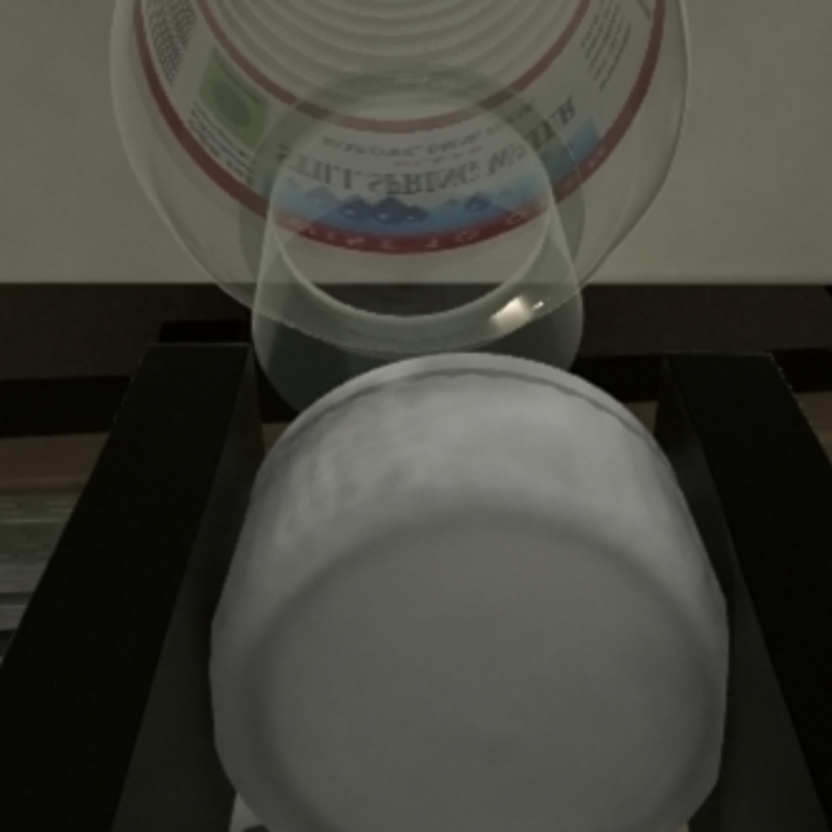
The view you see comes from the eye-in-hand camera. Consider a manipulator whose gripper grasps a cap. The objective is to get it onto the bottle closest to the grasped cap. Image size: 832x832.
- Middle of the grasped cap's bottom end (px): (463, 549)
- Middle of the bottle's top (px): (412, 230)
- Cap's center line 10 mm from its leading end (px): (467, 655)
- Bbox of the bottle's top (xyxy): [236, 68, 585, 362]
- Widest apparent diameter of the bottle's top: 351 px
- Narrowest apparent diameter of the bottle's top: 292 px
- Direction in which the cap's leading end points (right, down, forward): [0.02, -0.31, 0.95]
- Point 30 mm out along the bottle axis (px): (429, 501)
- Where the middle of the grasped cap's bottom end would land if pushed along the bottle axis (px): (439, 285)

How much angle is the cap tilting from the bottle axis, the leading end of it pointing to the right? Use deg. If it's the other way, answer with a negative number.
2

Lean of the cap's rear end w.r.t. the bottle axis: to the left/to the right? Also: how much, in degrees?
Left, 2°

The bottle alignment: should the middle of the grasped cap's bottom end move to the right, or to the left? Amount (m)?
Left, 0.0019 m

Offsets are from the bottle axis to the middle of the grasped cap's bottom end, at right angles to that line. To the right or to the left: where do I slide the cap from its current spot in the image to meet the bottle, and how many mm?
To the left, 1.9 mm

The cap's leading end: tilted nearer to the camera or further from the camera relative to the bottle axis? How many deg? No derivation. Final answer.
Further, 17°

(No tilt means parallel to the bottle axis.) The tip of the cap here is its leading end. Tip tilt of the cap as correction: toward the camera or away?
As correction, the tip should be tilted 17° toward the camera.

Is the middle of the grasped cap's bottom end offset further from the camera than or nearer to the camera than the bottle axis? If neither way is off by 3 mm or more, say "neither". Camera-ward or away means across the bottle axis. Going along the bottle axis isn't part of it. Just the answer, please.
Further
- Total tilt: 17°
